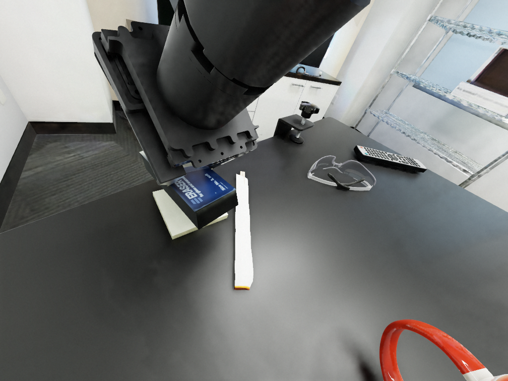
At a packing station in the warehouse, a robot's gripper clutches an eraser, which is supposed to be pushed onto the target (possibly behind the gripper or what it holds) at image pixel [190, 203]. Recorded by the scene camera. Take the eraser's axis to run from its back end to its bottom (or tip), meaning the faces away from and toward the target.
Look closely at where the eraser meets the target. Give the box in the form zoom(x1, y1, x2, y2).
zoom(130, 130, 260, 260)
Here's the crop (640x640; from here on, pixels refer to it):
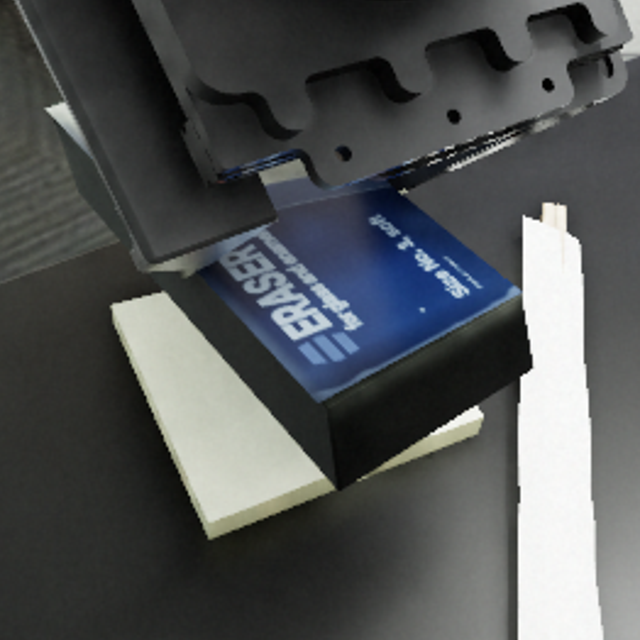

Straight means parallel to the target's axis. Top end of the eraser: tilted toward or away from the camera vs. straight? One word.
away

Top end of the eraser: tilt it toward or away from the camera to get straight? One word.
toward

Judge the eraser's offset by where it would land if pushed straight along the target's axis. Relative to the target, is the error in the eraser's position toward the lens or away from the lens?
Toward the lens

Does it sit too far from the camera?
No.

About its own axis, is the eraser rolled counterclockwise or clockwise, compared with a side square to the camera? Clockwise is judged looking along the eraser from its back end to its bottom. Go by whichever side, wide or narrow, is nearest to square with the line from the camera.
Counterclockwise

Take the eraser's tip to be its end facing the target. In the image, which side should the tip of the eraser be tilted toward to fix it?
Left

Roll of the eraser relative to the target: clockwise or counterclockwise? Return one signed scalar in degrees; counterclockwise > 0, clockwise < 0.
9

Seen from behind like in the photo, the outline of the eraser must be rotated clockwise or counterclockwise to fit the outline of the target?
clockwise

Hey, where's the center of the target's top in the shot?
[298, 360]

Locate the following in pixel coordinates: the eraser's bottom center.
[293, 276]

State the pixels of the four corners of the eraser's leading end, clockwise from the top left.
[78, 193], [262, 129], [538, 371], [338, 494]

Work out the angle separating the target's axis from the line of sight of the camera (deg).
40

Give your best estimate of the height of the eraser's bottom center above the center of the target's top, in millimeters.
39

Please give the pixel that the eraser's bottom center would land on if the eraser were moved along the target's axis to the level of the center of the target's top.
[293, 373]
